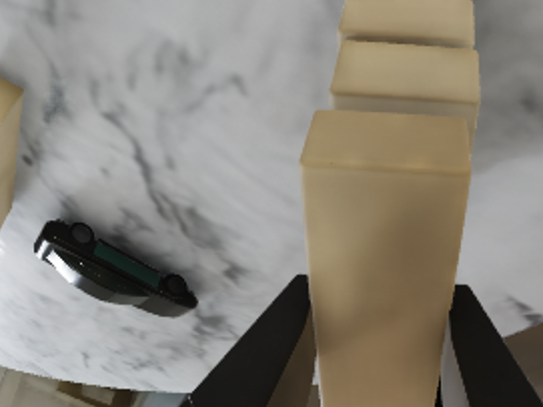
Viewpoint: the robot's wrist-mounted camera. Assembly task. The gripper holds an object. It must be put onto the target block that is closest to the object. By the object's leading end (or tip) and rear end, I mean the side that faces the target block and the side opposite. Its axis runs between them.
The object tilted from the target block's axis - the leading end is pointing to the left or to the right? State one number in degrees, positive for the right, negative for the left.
-1

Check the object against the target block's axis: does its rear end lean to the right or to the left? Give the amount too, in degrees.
1° right

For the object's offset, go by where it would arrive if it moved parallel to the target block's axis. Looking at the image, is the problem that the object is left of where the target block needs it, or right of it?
It's left of it.

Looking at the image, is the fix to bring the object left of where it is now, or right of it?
The fix is to bring it right.

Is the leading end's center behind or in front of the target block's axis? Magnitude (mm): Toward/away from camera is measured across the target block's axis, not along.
2.8 mm in front

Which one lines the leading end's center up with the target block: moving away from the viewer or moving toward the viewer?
away

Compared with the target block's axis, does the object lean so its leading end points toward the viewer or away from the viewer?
away

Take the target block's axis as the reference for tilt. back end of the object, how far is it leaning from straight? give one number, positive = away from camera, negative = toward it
-11°

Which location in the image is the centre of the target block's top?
(397, 231)

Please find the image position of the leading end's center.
(383, 276)

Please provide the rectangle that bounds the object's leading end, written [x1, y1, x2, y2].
[313, 106, 467, 383]

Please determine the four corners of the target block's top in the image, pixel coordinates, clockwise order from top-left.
(325, 91), (483, 102), (443, 319), (344, 311)

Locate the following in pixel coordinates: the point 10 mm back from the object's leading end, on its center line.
(380, 317)

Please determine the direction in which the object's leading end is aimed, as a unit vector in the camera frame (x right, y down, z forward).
[0.03, -0.58, 0.82]

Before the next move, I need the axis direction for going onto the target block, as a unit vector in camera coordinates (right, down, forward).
[0.07, -0.72, 0.69]

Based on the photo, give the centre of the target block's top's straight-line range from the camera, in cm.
12.4 cm

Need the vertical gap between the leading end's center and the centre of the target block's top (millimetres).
12.9

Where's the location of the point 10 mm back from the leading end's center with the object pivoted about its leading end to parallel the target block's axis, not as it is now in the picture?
(378, 322)

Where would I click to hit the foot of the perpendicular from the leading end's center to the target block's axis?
(392, 285)

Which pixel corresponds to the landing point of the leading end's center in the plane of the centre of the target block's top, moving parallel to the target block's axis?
(389, 222)
